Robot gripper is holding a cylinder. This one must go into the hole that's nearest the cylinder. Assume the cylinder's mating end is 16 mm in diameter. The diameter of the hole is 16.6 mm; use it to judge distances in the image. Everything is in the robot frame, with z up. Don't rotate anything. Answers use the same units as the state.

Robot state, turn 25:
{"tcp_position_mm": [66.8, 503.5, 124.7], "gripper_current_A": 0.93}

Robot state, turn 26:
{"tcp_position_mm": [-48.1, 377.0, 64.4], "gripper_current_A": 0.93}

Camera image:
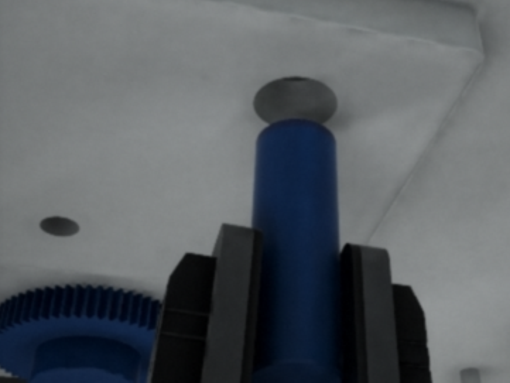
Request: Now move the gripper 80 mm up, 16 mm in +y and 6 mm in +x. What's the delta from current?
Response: [6.0, 16.0, 80.0]
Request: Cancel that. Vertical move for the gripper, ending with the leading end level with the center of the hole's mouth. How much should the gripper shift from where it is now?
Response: [0.0, 0.0, -8.6]
